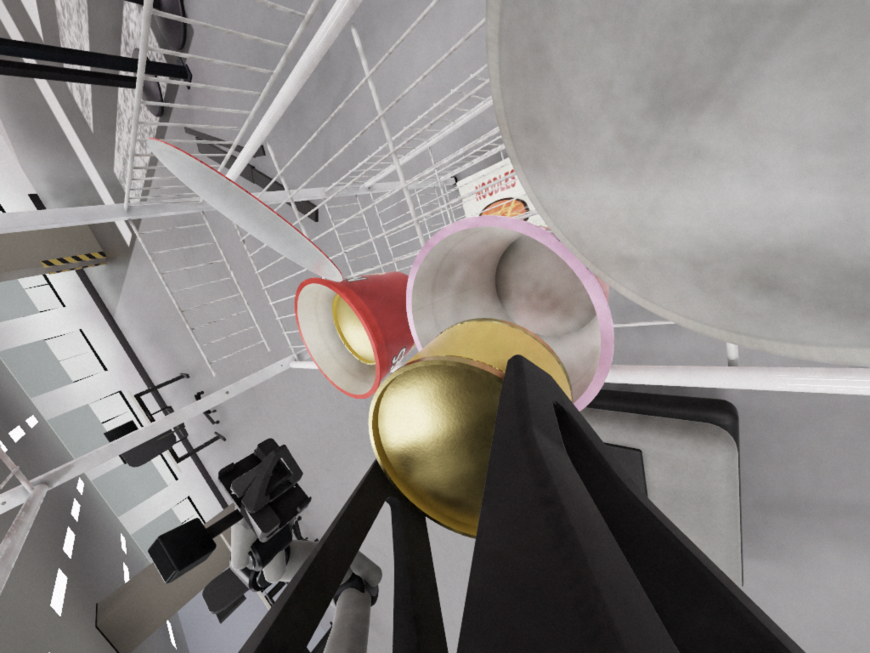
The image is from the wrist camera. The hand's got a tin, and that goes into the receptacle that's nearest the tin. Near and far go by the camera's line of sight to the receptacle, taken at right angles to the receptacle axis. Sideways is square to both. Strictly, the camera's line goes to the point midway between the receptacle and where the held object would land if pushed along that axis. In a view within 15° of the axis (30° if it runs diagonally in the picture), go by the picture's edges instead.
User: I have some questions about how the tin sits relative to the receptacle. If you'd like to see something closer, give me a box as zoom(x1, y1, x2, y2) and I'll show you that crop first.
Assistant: zoom(270, 130, 720, 580)
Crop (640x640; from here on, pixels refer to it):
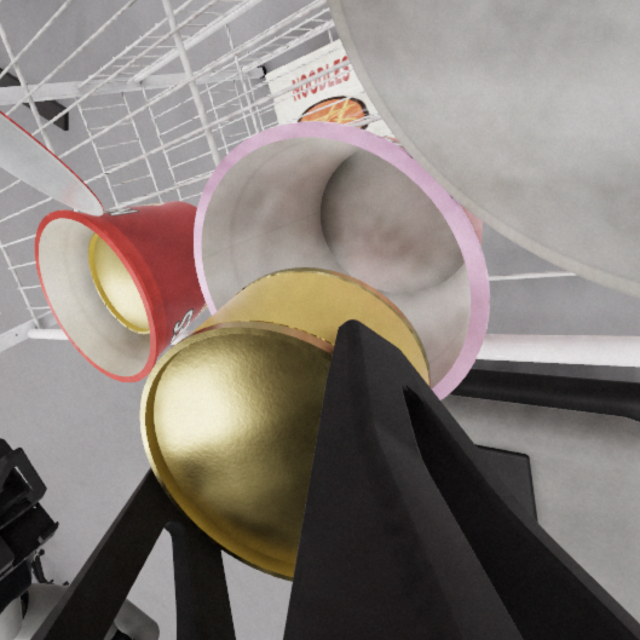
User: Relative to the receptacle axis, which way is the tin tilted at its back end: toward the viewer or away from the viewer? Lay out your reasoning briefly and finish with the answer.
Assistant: Leading end at (312, 370)
30 mm back along its center line: (279, 435)
If it were straight, that would be at (252, 438)
The difference has a component of 18.1 px toward the viewer
At about 2.48 px/mm, that's 18.1 / 2.48 = 7.3 mm
Its back end leans asin(7.3 / 30) = 14° that way, so its leading end points away from the viewer
=> Toward
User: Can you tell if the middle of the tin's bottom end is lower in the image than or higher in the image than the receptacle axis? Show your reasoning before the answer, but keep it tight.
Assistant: Leading end at (312, 370), receptacle at (310, 286)
Gap along the axis ≈ 13.8 mm
Pushed straight in, it lands at (333, 347)
Its miss has a component of 59.5 px toward the bottom of the picture
Scale that way ≈ 3.34 px/mm
Offset = 59.5 / 3.34 = 17.8 mm
=> Lower
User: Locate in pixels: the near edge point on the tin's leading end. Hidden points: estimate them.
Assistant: (388, 298)
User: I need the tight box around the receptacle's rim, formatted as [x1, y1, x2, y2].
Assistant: [201, 138, 468, 409]
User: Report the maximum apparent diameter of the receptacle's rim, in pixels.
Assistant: 298 px
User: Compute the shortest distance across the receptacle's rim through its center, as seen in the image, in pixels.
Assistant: 236 px
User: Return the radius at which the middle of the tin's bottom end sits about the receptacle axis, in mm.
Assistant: 20.7 mm
